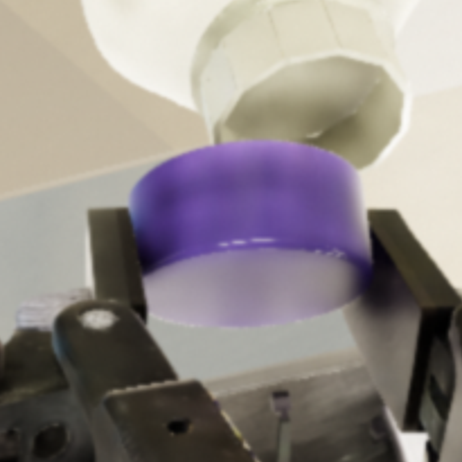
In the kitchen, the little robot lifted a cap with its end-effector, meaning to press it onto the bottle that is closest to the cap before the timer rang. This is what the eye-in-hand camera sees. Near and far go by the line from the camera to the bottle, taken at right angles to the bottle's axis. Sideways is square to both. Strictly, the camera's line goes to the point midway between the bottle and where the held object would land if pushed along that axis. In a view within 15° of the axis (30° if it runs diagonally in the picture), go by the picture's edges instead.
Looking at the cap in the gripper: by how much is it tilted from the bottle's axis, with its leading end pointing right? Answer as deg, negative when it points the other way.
10
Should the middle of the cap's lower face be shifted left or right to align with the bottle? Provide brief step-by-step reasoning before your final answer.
Leading end at (241, 196), bottle at (311, 129)
Gap along the axis ≈ 12.9 mm
Pushed straight on, it lands at (227, 144)
Its miss has a component of 84.7 px left
Scale that way ≈ 5.65 px/mm
Offset = 84.7 / 5.65 = 15.0 mm
So: right
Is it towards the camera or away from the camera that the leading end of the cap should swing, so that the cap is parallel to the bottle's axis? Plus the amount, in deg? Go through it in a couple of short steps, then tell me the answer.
If it were straight, the cap would be seen about 49° from end-on
It's seen about 65° from end-on
Its tail end leans 65 - 49 = 16° away from the camera, so its leading end points towards the camera
So: away, 16 degrees
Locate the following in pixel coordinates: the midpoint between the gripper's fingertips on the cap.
(235, 255)
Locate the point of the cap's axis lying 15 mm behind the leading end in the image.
(247, 277)
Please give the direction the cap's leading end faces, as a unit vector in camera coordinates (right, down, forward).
[-0.01, -0.93, 0.37]
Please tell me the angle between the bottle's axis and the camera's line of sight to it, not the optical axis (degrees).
46 degrees
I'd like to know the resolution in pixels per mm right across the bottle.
5.7
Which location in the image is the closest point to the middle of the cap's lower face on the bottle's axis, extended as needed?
(329, 181)
